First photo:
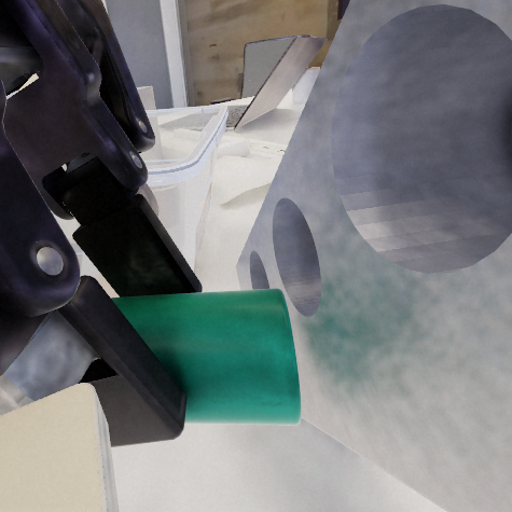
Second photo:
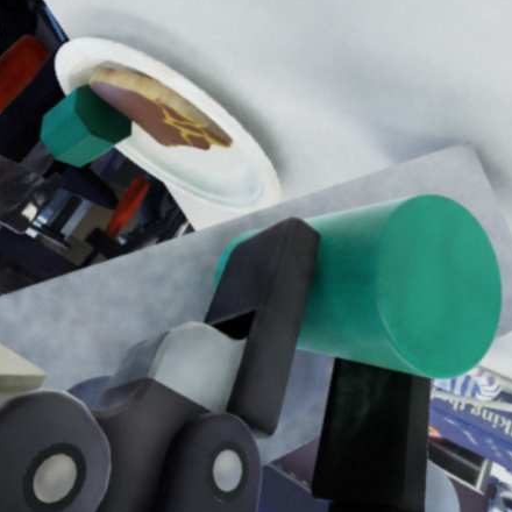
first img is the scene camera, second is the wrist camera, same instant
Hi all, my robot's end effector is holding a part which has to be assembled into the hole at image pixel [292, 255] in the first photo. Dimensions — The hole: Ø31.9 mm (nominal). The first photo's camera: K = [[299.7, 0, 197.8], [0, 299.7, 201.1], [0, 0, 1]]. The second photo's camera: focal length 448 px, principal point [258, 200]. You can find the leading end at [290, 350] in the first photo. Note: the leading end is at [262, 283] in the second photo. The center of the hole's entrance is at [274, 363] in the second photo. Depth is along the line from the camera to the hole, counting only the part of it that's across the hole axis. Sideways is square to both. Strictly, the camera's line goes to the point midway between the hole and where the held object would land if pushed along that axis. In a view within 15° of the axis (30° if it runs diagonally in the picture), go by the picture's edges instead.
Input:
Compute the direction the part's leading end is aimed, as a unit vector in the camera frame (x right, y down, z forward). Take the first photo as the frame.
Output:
[0.98, -0.10, -0.16]
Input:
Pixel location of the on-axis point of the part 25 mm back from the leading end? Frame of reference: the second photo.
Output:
[316, 283]
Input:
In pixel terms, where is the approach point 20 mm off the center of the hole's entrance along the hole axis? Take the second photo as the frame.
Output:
[300, 373]
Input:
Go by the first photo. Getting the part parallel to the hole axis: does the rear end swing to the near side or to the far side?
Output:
Near side
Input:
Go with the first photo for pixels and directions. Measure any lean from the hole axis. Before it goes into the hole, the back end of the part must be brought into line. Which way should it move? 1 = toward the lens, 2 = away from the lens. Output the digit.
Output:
1
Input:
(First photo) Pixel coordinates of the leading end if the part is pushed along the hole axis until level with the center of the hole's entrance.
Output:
[315, 346]
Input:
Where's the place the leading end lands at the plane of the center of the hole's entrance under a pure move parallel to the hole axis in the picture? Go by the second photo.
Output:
[256, 284]
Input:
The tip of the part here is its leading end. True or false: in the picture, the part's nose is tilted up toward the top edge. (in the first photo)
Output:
False
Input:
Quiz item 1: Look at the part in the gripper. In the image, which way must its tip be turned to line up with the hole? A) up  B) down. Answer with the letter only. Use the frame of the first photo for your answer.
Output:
A
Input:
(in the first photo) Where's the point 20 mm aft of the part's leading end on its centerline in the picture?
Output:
[209, 352]
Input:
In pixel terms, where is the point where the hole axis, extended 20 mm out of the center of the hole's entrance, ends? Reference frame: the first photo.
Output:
[219, 266]
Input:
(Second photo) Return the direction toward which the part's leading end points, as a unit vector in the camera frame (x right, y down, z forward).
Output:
[-0.48, 0.16, 0.86]
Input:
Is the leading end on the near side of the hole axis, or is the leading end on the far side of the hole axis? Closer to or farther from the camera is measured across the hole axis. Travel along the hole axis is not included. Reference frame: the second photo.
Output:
Near side
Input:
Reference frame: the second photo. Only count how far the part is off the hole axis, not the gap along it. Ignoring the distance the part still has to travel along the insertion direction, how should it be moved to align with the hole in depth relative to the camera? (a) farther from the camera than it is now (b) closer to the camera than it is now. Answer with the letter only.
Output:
a
